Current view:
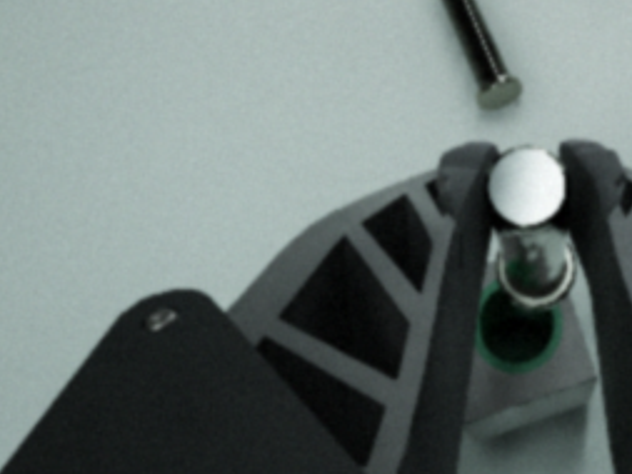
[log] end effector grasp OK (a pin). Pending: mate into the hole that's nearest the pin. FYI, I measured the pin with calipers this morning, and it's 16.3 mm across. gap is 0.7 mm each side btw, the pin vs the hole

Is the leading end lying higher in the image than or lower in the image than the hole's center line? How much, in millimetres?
higher, 3.6 mm
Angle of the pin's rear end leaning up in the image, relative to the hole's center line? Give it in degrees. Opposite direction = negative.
-5.2
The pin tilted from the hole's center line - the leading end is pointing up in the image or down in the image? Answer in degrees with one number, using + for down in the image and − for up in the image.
-5.2
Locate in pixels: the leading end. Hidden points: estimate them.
(535, 268)
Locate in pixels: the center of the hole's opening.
(516, 322)
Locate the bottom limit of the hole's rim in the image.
(516, 363)
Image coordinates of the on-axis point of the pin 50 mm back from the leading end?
(528, 202)
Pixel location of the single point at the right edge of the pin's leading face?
(576, 267)
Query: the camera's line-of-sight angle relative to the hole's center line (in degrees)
12.0°
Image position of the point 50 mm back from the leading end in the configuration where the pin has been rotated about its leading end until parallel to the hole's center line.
(531, 172)
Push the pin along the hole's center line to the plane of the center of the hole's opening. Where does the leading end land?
(537, 305)
